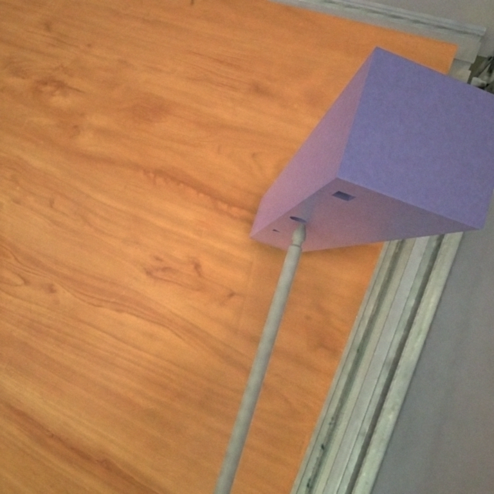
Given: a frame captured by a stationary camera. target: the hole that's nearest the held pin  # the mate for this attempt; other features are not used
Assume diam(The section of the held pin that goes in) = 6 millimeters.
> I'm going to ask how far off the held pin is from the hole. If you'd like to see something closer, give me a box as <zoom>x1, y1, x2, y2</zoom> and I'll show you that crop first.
<zoom>260, 180, 360, 280</zoom>
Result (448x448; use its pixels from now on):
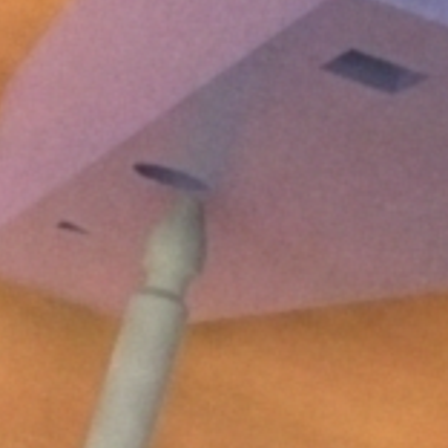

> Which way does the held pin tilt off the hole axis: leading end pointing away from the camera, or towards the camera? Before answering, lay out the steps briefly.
If it were straight, the held pin would be seen about 78° from end-on
It's seen about 70° from end-on
Its rear end leans 78 - 70 = 8° towards the camera, so its leading end points away from the camera
=> away

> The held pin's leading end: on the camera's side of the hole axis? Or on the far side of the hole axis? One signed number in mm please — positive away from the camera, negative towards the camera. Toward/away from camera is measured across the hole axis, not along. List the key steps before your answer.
Leading end at x=192, y=198, hole at x=170, y=177
Gap along the axis ≈ 0.2 mm
Pushed straight in, it lands at x=192, y=197
Its miss has a component of 12.9 px away from the camera
Scale that way ≈ 2.2 px/mm
Offset = 12.9 / 2.2 = 5.9 mm
=> 5.9

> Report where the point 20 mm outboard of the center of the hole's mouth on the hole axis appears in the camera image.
x=109, y=375

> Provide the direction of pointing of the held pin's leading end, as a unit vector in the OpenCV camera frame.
[0.31, -0.92, 0.22]

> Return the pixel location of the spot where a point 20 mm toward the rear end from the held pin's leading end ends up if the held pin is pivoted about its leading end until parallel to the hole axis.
x=133, y=389
